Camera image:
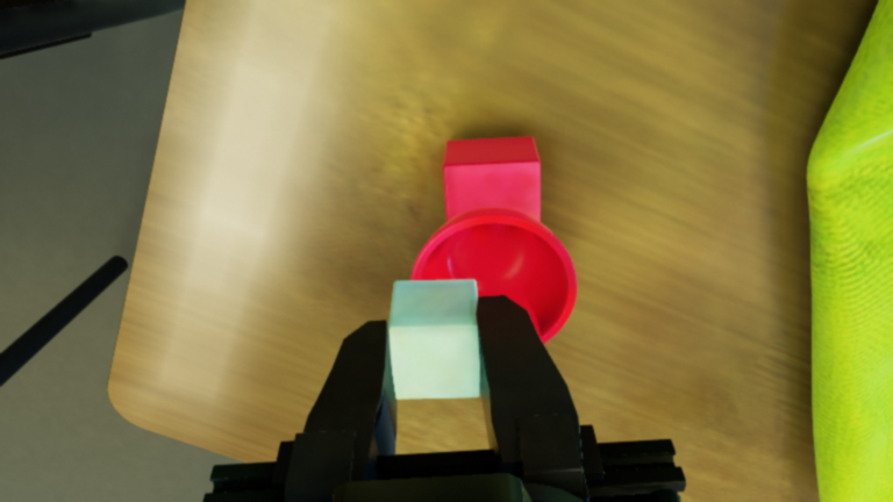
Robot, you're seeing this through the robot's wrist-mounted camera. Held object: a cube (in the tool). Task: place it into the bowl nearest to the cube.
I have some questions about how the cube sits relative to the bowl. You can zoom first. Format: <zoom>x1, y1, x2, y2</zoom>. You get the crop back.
<zoom>190, 0, 670, 480</zoom>
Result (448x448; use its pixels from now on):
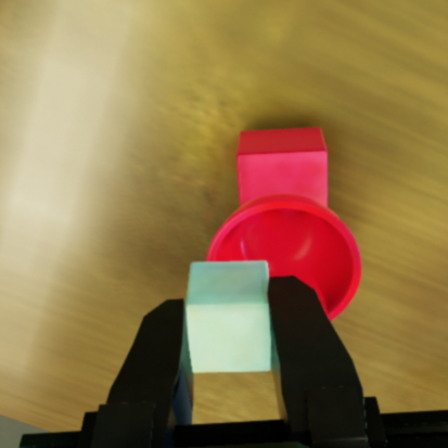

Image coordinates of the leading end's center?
(229, 292)

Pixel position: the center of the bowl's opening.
(283, 272)

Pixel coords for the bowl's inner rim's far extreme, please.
(279, 329)

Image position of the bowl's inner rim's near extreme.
(287, 208)

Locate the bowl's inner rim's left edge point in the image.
(213, 269)

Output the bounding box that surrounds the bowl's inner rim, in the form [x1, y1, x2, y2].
[214, 209, 353, 329]

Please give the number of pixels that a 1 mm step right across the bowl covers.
3.3

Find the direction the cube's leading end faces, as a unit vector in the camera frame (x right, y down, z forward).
[-0.01, -0.46, 0.89]

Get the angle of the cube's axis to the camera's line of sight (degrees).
34°

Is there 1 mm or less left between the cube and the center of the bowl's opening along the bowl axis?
Yes

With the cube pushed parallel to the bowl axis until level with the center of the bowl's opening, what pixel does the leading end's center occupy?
(230, 291)

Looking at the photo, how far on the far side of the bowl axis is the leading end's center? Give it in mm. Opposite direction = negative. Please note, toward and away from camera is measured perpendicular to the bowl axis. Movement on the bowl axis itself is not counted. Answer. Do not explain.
+7.6

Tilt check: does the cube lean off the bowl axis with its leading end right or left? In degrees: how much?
Left, 3°

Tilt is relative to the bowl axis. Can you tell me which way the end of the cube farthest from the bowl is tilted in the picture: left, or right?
Right

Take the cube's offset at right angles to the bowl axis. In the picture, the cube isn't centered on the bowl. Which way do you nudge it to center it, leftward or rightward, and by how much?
Rightward, 16.1 mm

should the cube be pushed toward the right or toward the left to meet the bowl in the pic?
toward the right

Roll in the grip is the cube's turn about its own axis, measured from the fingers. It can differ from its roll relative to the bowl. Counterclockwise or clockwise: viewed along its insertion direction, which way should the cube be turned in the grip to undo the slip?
It should be turned counterclockwise in the grip.

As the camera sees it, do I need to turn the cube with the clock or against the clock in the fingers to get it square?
against
